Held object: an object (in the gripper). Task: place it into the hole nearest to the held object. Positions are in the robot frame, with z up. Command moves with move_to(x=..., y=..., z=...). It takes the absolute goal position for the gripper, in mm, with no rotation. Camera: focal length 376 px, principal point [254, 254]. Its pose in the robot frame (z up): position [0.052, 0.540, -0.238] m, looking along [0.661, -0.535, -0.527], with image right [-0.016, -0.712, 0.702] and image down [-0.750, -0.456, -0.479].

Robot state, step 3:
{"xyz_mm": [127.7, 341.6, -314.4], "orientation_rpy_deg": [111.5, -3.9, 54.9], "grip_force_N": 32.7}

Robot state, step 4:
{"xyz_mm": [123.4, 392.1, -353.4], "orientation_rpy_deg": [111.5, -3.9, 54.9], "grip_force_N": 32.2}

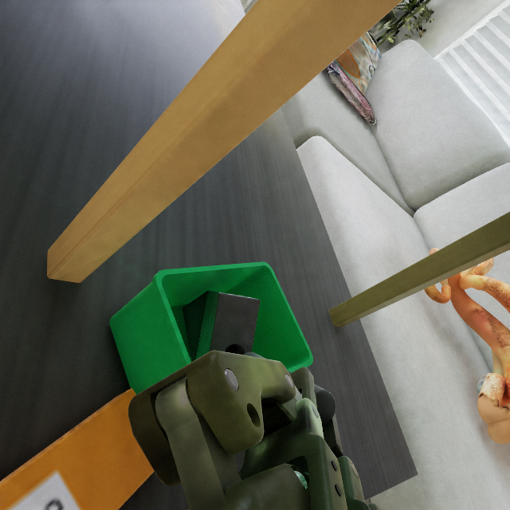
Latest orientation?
[111.5, -3.9, 54.9]
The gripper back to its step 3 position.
move_to(x=127.7, y=341.6, z=-314.4)
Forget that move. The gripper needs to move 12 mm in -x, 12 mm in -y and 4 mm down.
move_to(x=111.4, y=380.1, z=-357.4)
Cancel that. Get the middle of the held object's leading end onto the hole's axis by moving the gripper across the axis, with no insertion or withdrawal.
move_to(x=122.9, y=395.3, z=-355.2)
